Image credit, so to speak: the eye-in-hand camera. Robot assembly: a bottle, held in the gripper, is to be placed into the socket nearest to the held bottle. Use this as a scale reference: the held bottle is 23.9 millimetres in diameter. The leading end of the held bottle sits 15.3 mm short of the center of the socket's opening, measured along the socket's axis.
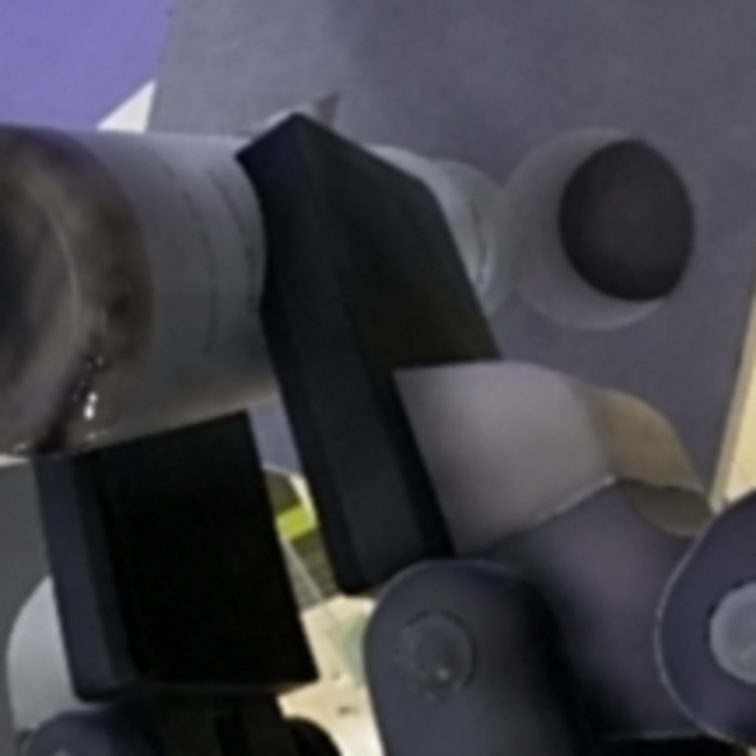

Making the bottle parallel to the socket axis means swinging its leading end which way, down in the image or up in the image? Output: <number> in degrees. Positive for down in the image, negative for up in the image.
+1
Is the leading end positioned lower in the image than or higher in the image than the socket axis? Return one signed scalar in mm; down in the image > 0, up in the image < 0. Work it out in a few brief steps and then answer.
Leading end at (444, 245), socket at (592, 229)
Gap along the axis ≈ 15.3 mm
Pushed straight in, it lands at (481, 240)
Its miss has a component of 10.4 px down in the image
Scale that way ≈ 7.42 px/mm
Offset = 10.4 / 7.42 = 1.4 mm
Answer: +1.4
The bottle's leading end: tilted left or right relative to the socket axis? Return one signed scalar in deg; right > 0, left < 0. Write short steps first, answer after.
Leading end at (444, 245)
50 mm back along its center line: (212, 273)
If it were straight, that would be at (254, 267)
The difference has a component of 43.6 px left
At about 10.3 px/mm, that's 43.6 / 10.3 = 4.2 mm
Its back end leans asin(4.2 / 50) = 5° that way, so its leading end points right
Answer: +5
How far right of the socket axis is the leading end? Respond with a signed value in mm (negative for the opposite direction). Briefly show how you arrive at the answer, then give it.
Leading end at (444, 245), socket at (592, 229)
Gap along the axis ≈ 15.3 mm
Pushed straight in, it lands at (481, 240)
Its miss has a component of 112.0 px left
Scale that way ≈ 7.29 px/mm
Offset = 112.0 / 7.29 = 15.4 mm
Answer: -15.4
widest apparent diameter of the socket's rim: 202 px
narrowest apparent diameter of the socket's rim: 198 px
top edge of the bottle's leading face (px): (444, 160)
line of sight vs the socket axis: 12 degrees
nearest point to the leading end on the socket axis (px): (567, 233)
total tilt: 5 degrees
